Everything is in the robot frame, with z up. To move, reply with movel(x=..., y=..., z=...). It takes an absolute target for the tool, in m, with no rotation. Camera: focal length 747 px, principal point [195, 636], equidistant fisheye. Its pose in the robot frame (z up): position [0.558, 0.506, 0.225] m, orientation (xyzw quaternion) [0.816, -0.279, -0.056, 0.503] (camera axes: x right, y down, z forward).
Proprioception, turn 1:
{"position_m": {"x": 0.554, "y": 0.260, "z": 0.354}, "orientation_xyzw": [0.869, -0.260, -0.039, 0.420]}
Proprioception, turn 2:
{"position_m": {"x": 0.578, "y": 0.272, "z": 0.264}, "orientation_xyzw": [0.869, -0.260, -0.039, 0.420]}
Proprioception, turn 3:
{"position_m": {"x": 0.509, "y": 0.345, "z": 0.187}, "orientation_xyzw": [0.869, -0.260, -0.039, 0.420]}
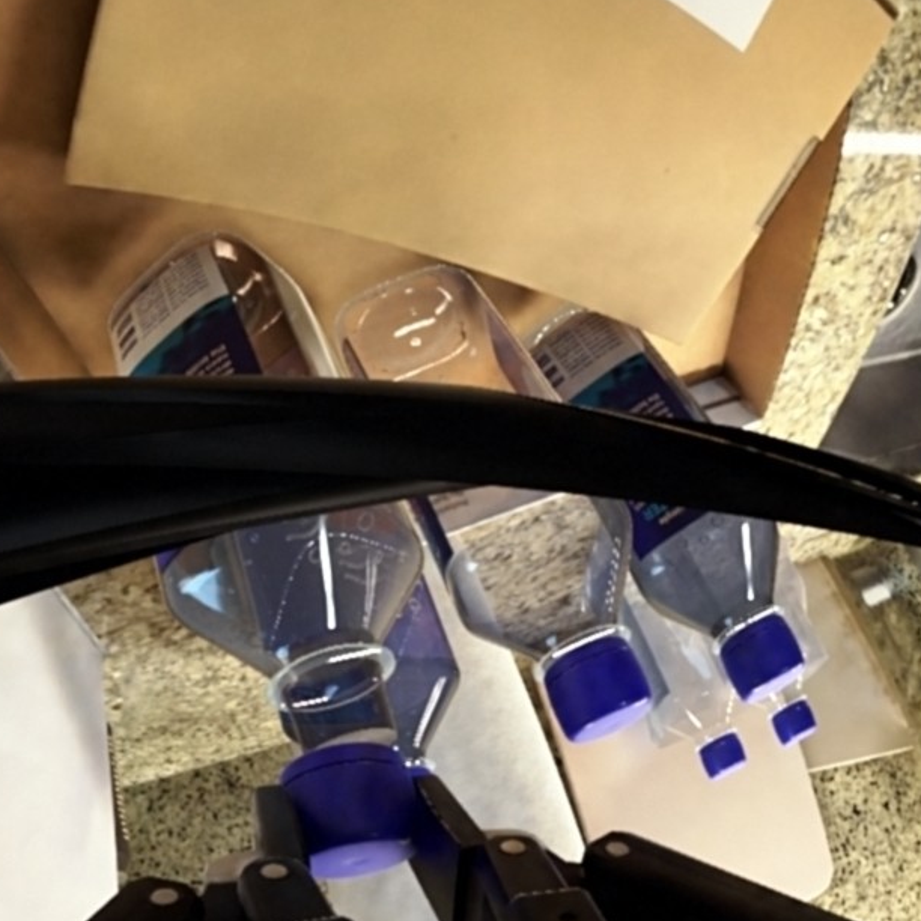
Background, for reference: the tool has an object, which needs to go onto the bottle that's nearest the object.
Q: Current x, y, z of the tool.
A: {"x": 0.509, "y": 0.345, "z": 0.187}

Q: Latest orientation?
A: [0.869, -0.260, -0.039, 0.420]

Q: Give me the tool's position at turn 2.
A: {"x": 0.578, "y": 0.272, "z": 0.264}

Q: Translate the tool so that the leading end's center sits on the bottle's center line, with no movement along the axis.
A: movel(x=0.511, y=0.338, z=0.187)
